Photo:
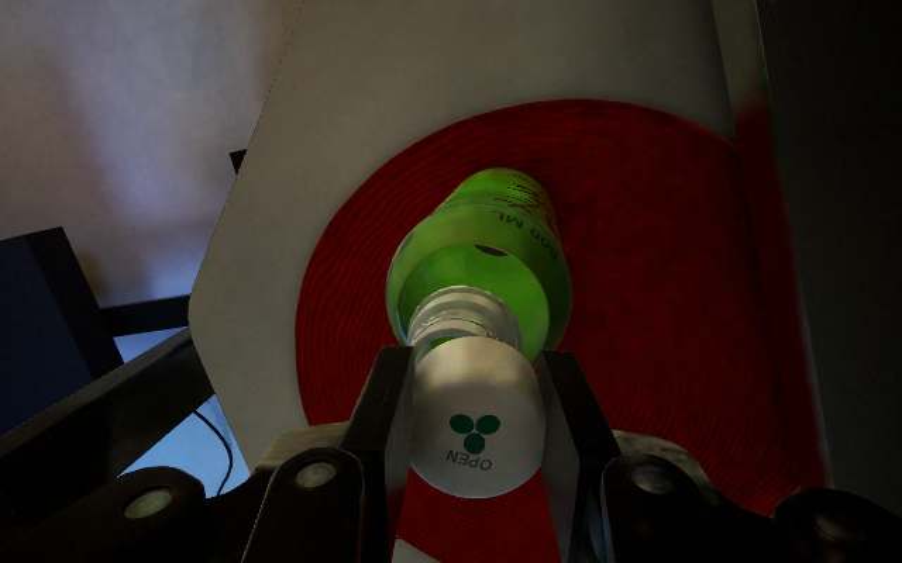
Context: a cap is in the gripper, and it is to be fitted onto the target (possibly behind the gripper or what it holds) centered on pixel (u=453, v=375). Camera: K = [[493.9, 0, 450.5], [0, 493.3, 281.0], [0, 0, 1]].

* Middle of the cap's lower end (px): (474, 394)
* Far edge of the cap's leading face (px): (460, 448)
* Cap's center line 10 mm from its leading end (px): (474, 418)
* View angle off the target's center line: 29.6 deg
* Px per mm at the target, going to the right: 4.1
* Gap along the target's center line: 7.5 mm
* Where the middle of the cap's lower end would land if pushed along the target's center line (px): (477, 378)
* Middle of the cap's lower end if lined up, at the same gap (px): (449, 390)
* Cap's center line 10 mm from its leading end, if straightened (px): (469, 418)
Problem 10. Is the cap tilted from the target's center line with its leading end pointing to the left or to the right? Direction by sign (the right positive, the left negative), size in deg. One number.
-6.3
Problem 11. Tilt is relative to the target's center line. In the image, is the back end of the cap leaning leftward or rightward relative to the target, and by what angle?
Rightward, 6.3°
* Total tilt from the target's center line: 6.4 deg
